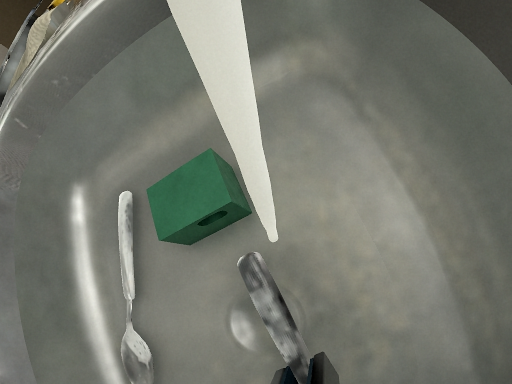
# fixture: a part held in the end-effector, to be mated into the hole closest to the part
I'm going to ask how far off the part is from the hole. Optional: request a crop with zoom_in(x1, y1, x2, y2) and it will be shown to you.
zoom_in(110, 140, 330, 360)
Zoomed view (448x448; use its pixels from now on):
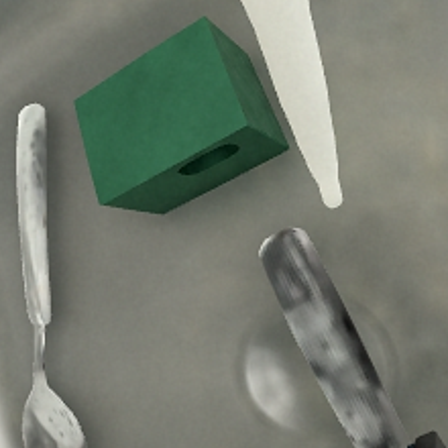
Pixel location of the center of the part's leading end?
[278, 234]
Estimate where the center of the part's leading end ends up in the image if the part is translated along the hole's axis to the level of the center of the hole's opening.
[240, 143]
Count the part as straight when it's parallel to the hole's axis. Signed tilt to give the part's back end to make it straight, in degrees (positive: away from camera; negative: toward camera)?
+7°
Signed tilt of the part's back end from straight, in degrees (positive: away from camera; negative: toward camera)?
-7°
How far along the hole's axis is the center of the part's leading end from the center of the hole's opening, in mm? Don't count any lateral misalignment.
30.7 mm
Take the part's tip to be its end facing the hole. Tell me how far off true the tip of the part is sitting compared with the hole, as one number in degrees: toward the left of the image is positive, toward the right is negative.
2°
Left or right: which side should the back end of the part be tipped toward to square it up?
Left
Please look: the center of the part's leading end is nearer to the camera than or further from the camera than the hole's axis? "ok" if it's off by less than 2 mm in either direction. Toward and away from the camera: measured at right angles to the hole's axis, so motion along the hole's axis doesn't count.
Nearer
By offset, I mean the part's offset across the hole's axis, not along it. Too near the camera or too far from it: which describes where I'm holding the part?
Too near the camera.
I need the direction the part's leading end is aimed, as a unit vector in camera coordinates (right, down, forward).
[-0.42, -0.77, 0.48]
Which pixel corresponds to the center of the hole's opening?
[209, 160]
